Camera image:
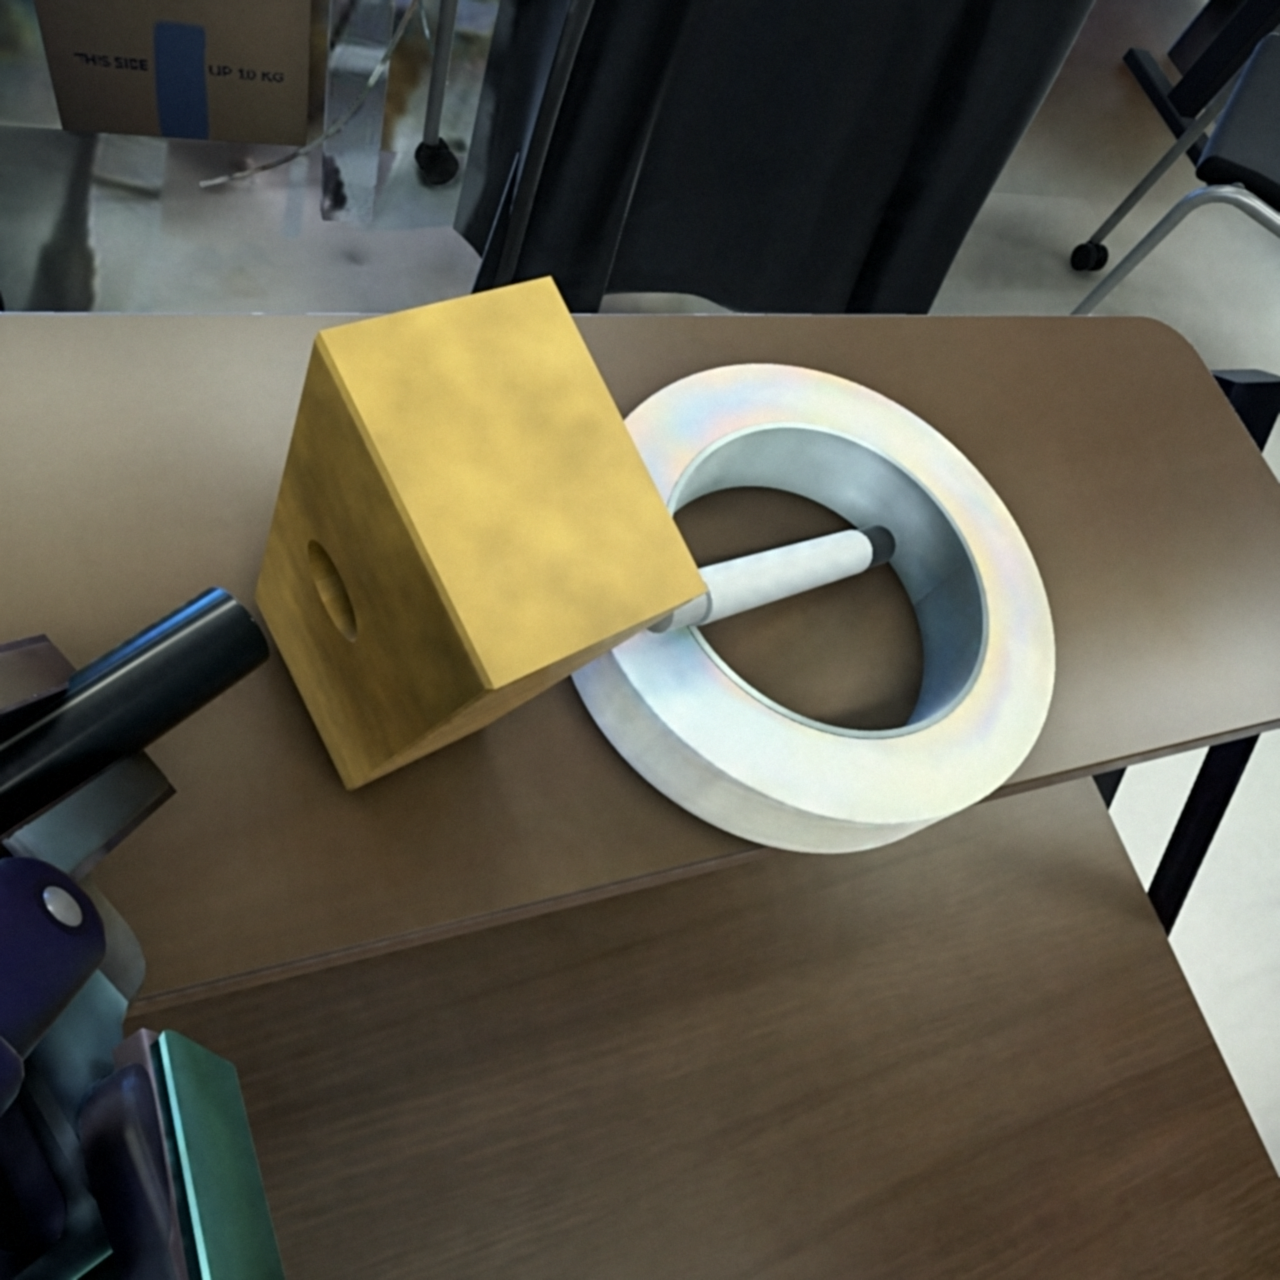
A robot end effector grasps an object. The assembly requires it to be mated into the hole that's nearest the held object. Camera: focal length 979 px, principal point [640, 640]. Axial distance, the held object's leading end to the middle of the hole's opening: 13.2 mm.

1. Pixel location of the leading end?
[239, 624]
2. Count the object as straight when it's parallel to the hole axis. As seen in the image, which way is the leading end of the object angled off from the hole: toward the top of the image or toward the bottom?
top
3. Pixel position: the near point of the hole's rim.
[345, 586]
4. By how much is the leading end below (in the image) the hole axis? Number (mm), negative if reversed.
-0.2
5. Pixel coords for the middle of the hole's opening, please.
[332, 591]
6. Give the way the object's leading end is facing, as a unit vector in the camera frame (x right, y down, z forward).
[0.60, -0.56, 0.57]
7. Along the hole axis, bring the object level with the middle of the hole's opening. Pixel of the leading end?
[335, 588]
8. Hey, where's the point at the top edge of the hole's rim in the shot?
[310, 539]
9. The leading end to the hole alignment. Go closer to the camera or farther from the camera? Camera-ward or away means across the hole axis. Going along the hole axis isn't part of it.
farther
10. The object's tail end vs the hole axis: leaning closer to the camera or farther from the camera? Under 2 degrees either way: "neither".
closer
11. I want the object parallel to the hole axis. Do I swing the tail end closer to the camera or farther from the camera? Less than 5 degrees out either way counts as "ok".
farther
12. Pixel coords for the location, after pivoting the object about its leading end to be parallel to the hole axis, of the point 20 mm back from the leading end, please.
[76, 685]
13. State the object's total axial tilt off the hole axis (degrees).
17
